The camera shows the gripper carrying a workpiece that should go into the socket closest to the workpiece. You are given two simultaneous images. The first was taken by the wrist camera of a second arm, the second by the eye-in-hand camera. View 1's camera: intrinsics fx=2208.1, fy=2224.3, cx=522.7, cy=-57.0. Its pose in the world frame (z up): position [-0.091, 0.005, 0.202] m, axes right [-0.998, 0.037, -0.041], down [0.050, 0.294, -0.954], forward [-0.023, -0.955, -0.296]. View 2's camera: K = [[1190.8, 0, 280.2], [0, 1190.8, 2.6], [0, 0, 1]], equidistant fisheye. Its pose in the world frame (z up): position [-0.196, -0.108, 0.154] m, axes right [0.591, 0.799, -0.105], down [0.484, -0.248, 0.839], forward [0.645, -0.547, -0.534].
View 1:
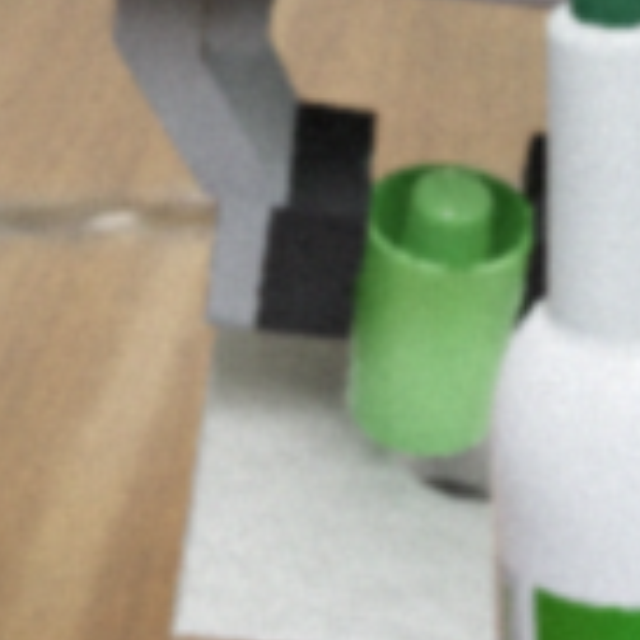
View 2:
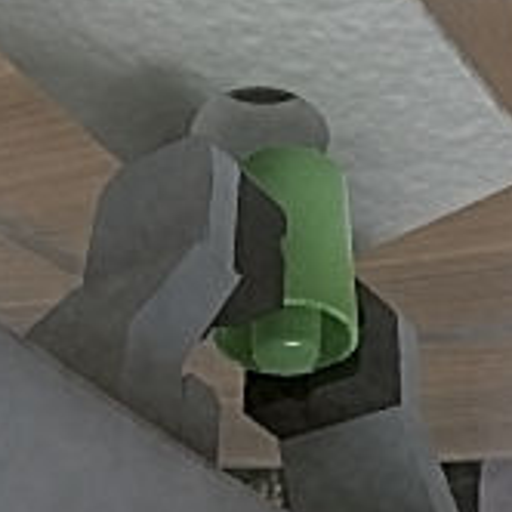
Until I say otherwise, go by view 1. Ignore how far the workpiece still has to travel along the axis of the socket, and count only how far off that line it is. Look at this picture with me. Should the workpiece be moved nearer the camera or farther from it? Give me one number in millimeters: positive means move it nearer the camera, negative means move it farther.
-1.2 mm
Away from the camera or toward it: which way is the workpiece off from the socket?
toward
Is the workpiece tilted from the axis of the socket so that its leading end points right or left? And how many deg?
right, 3 deg
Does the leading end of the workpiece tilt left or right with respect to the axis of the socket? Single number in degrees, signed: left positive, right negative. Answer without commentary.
-3
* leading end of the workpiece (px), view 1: (422, 403)
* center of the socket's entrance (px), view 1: (472, 434)
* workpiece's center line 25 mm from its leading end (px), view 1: (450, 208)
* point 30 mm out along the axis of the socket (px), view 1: (525, 212)
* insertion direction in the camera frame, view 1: [-0.18, 0.83, 0.53]
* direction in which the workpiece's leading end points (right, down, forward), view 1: [-0.13, 0.85, 0.50]
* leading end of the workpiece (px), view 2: (286, 183)
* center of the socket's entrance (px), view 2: (259, 138)
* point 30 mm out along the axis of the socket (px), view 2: (253, 322)
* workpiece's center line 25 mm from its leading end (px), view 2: (285, 345)
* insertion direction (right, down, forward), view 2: [0.01, -0.62, 0.79]
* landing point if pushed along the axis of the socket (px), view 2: (287, 162)
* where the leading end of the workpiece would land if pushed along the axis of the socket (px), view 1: (416, 430)
